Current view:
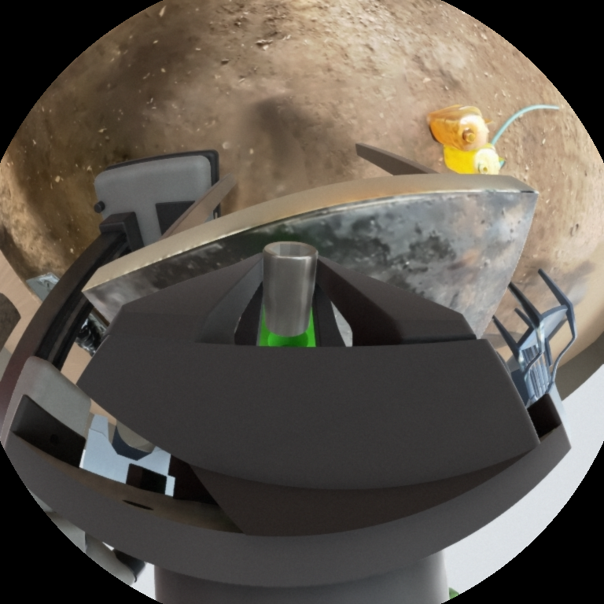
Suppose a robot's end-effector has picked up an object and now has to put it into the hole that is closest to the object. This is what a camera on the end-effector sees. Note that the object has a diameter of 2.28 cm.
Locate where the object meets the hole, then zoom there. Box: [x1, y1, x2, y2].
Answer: [210, 250, 420, 460]
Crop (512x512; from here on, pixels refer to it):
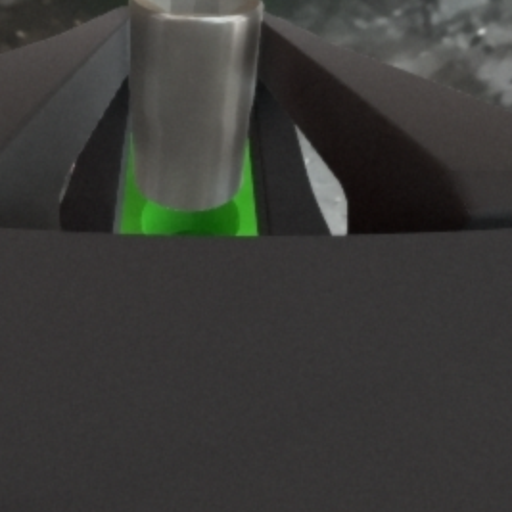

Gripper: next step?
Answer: Tilt the object's tail end 3° to the left and 15° toward the viewer, pivoting on its leading end. Move the object 8.1 mm away from the viewer. Then guide it straight in.

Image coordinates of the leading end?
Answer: (188, 179)

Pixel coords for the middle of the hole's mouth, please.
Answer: (190, 218)

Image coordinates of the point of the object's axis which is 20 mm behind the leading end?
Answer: (191, 90)

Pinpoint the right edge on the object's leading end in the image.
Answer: (242, 180)

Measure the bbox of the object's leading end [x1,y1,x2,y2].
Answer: [133, 149, 242, 214]

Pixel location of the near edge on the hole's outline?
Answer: (192, 261)

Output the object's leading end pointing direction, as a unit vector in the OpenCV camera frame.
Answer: [-0.07, 0.86, 0.51]

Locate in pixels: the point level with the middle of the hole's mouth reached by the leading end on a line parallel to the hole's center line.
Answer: (190, 246)
